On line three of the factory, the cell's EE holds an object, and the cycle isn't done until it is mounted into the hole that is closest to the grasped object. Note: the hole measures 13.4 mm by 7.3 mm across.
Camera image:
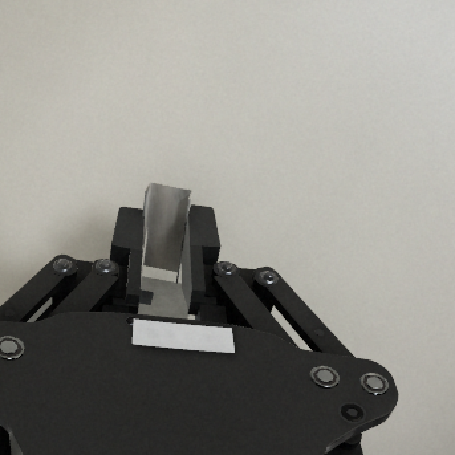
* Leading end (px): x=158, y=273
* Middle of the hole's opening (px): x=130, y=294
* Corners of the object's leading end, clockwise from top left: x=139, y=263, x=180, y=272, x=177, y=283, x=135, y=275
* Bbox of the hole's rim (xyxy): [106, 283, 154, 305]
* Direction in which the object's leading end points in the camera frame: [-0.16, 0.96, 0.23]
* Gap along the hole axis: 10 mm
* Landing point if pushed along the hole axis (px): x=154, y=299

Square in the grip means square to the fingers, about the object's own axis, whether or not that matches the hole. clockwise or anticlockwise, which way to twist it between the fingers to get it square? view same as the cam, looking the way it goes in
anticlockwise

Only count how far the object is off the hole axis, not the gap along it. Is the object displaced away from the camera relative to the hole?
No

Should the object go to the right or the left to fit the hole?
It should go to the left.

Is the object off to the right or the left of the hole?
It's off to the right.
